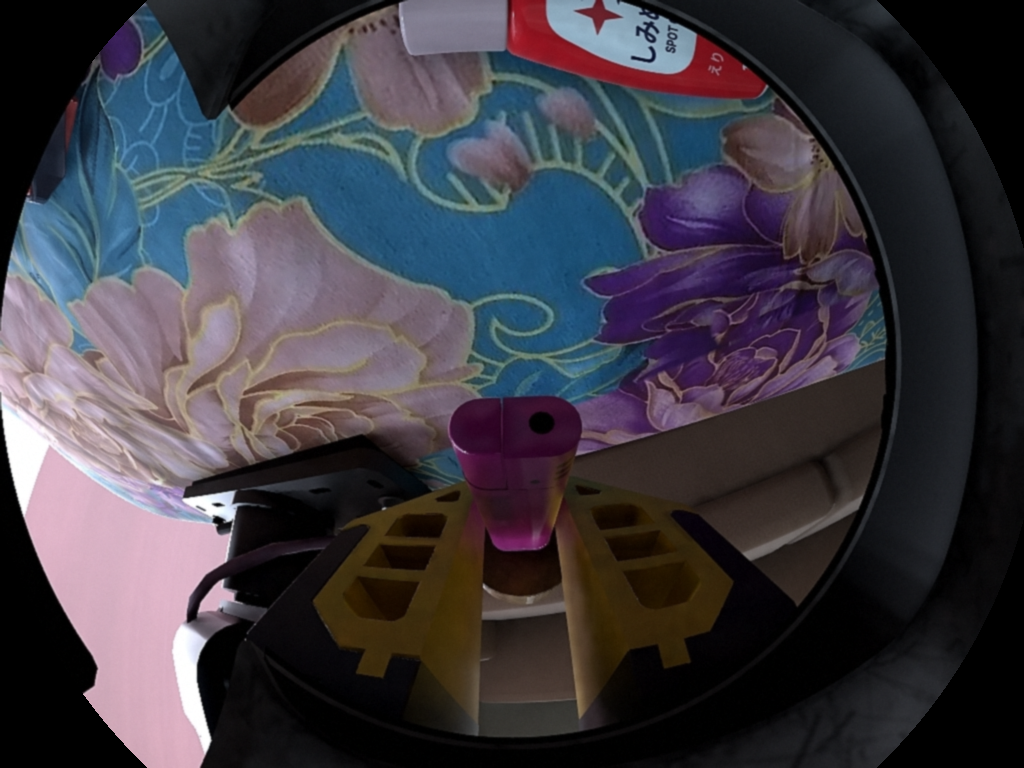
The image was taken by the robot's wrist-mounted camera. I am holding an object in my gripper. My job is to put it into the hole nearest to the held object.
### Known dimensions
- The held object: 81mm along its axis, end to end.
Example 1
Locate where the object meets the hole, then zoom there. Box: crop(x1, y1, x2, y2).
crop(410, 400, 600, 590)
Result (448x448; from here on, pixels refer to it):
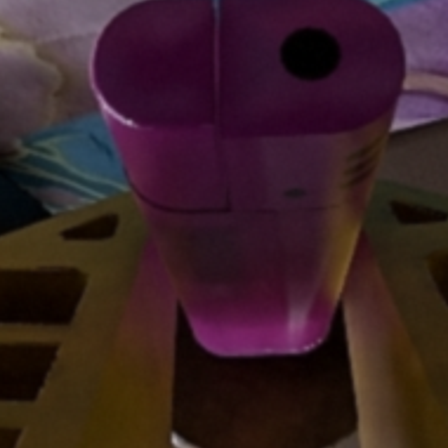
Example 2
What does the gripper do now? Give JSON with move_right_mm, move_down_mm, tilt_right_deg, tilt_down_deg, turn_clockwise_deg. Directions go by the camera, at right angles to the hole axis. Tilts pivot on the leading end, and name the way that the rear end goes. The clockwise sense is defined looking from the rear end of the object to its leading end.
{"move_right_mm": 0.0, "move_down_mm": -0.4, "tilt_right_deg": 0, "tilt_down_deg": -3, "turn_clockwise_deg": 0}
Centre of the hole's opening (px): (261, 324)
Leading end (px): (261, 322)
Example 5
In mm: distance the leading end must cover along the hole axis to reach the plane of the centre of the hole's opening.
Can't tell exactly when looking along the axis: probably 0 to 7 mm. A look from the side would help.
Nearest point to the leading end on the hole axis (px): (261, 319)
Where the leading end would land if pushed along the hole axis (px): (261, 327)
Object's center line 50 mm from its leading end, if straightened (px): (258, 185)
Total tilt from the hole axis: 3 deg
